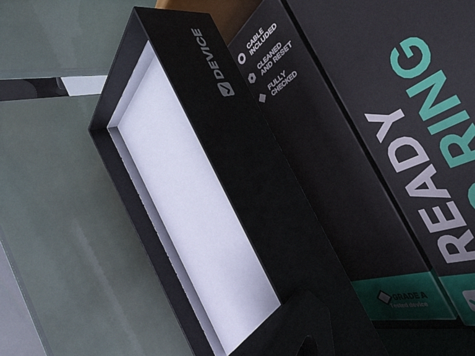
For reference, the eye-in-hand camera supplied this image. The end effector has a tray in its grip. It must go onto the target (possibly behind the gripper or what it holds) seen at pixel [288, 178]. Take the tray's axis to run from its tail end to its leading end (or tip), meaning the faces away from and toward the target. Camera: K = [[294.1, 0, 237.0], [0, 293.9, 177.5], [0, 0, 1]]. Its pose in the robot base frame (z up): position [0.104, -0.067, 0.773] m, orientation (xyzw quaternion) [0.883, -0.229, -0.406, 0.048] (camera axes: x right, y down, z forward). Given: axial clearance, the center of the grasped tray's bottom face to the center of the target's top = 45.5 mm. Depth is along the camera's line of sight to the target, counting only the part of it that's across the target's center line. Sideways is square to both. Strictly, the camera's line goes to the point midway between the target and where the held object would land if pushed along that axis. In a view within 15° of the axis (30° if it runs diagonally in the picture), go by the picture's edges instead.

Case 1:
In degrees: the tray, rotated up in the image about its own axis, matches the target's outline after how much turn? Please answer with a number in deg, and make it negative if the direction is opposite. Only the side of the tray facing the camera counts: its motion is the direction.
1
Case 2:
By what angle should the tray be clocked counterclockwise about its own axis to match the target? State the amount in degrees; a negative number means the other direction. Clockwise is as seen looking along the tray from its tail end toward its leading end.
1
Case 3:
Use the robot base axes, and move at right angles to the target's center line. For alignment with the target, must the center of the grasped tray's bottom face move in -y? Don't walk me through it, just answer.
No
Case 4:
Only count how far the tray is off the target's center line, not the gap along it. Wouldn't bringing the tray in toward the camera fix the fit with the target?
Yes
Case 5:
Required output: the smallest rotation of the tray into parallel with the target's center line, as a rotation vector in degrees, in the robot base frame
[-1, 1, 0]
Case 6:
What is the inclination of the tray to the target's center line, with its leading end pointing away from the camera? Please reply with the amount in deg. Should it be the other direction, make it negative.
-1
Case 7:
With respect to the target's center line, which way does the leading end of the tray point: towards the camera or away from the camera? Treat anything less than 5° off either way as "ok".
ok
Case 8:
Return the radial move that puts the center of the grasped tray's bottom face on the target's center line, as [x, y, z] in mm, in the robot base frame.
[7.5, 11.5, 0.0]
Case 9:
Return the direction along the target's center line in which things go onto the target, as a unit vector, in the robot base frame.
[0.00, 0.00, -1.00]
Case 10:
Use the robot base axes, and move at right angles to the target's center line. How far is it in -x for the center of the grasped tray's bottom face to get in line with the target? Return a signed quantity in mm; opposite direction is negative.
-7.5
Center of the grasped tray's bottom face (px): (242, 224)
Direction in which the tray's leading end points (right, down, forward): [0.70, -0.30, 0.65]
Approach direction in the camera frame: [0.70, -0.27, 0.66]
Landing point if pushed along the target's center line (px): (288, 198)
